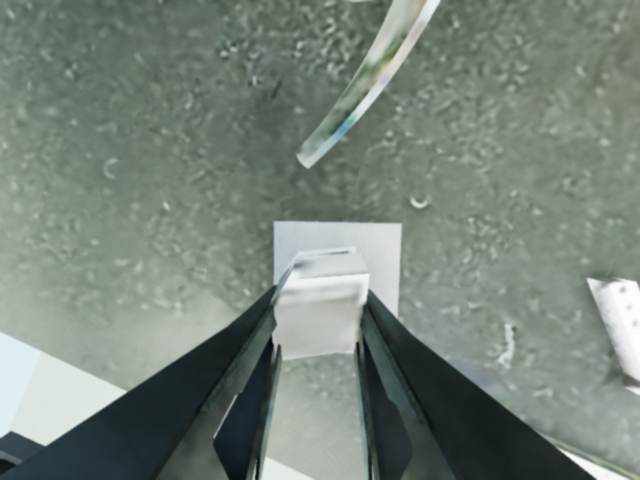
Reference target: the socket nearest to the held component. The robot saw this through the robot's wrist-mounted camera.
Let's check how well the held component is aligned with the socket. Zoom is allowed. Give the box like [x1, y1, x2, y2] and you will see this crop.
[250, 160, 460, 370]
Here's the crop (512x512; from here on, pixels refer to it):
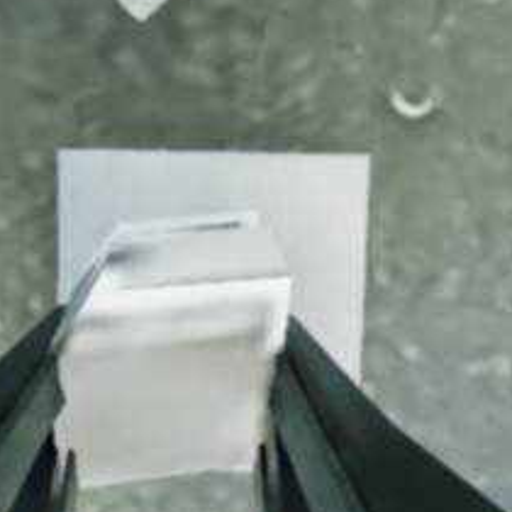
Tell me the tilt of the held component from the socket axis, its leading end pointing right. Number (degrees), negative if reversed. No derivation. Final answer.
1
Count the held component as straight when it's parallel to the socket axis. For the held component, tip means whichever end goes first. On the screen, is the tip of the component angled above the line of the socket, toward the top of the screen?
Yes
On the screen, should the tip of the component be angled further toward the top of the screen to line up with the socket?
No
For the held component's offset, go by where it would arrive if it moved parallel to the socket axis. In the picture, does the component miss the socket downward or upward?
It misses upward in the picture.
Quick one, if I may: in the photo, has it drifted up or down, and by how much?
Up, 5.6 mm
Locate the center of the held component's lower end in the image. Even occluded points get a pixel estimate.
(167, 330)
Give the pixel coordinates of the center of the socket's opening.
(168, 311)
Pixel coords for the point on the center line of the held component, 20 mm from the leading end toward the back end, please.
(164, 402)
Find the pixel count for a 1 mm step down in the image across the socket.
4.3
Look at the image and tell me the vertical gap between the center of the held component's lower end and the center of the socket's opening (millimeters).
32.0 mm
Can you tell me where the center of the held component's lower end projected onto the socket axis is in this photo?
(166, 362)
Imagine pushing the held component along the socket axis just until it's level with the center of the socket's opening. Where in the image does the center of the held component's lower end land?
(169, 287)
